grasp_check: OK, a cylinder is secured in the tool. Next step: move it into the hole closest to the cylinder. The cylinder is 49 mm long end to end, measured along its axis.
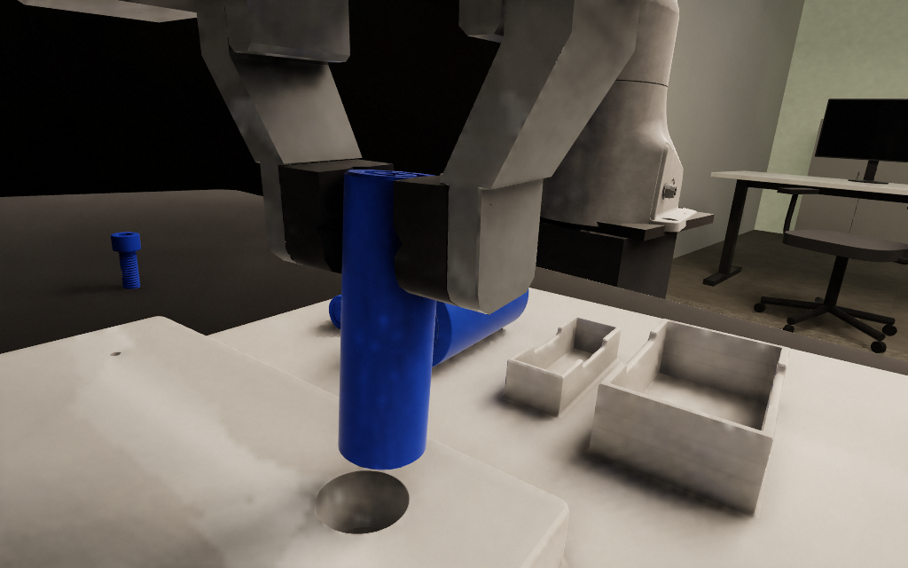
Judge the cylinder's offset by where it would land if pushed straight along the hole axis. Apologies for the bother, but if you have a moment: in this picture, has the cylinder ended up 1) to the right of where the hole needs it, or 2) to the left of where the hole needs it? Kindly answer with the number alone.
1
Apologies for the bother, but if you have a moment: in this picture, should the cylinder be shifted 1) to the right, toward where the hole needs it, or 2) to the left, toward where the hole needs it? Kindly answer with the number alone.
2
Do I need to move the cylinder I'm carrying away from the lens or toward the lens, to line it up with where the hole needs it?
I need to move it toward the lens.
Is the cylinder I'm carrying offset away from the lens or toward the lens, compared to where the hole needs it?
It's offset away from the lens.
